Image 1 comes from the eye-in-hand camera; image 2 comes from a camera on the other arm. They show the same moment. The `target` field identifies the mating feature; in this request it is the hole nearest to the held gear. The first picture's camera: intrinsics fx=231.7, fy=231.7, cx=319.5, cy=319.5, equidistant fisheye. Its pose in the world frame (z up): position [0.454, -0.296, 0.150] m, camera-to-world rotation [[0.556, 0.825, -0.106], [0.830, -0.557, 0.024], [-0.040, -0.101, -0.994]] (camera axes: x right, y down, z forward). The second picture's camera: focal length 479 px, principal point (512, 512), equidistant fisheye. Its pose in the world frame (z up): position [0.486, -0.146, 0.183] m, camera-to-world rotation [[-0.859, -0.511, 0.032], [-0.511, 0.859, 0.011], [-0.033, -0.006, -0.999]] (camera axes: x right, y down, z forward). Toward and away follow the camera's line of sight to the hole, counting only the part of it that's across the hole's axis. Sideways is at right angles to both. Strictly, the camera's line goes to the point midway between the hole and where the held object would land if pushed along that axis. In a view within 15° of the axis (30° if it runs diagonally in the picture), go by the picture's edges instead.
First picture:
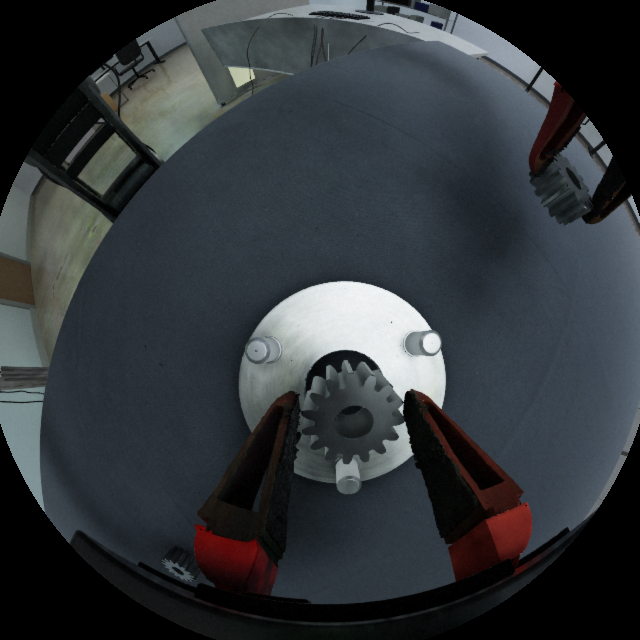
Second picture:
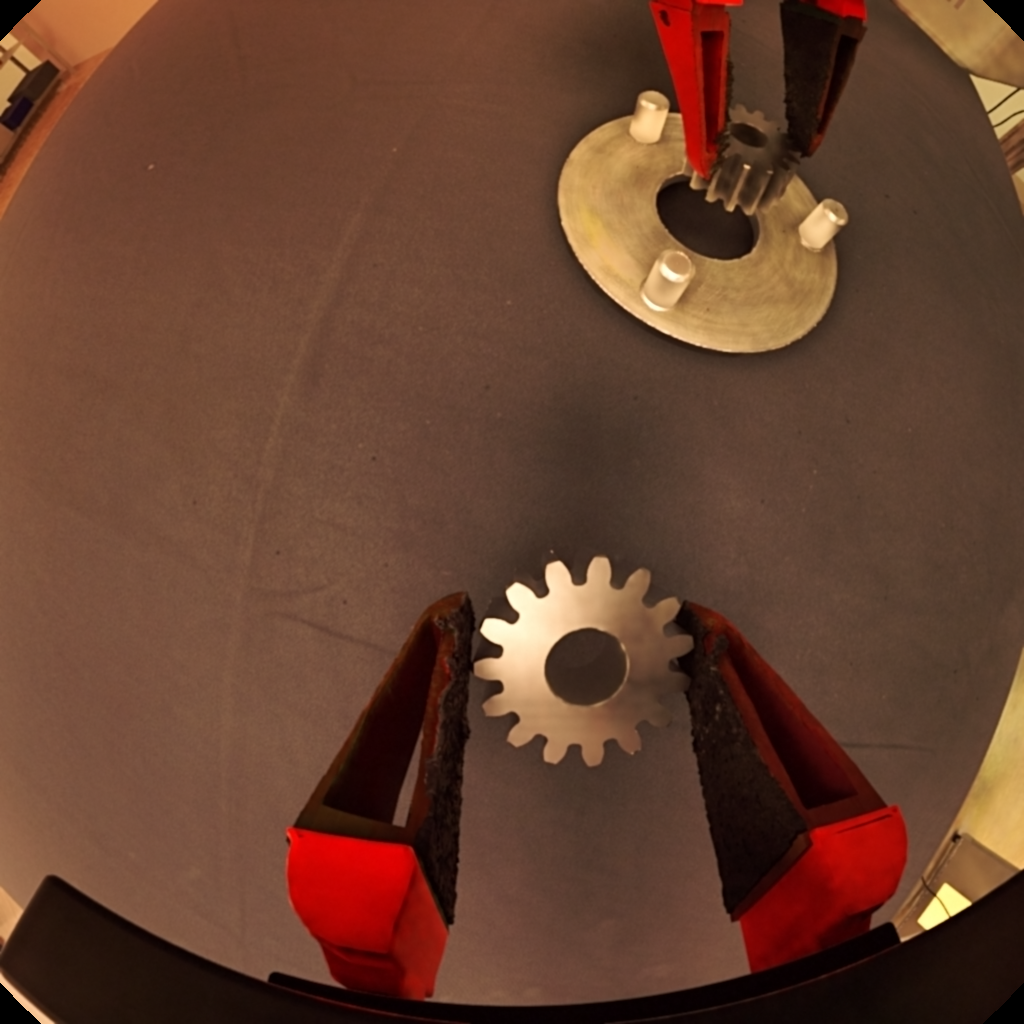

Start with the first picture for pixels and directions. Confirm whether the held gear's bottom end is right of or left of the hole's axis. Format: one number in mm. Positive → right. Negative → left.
0

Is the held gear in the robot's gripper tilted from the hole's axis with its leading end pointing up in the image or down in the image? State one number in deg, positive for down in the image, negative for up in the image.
-7

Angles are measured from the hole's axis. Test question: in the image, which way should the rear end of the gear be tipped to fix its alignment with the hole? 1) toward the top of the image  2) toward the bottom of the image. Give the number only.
1

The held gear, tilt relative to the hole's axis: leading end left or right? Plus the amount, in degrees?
1° left
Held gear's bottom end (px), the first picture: (348, 400)
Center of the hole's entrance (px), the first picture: (345, 390)
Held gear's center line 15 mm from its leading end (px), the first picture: (351, 413)
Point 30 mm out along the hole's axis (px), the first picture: (349, 403)
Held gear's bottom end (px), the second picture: (731, 178)
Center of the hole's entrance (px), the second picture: (709, 213)
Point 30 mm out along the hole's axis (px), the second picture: (732, 174)
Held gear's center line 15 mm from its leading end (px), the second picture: (741, 152)
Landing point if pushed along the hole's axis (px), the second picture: (710, 213)
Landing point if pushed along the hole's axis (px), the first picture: (344, 390)
